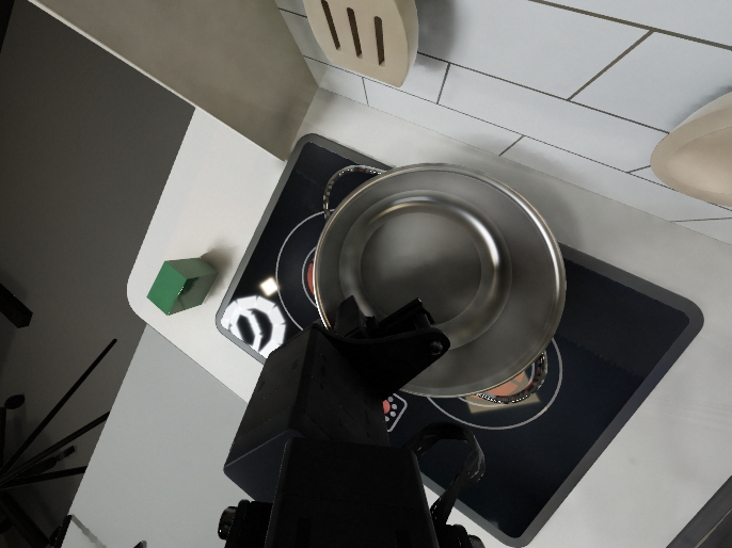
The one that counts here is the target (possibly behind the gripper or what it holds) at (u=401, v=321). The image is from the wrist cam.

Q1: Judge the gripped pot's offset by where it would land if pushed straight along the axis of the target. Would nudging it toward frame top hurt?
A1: Yes
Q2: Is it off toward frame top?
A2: Yes
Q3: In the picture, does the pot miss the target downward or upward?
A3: It misses upward in the picture.
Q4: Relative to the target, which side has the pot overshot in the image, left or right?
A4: Right
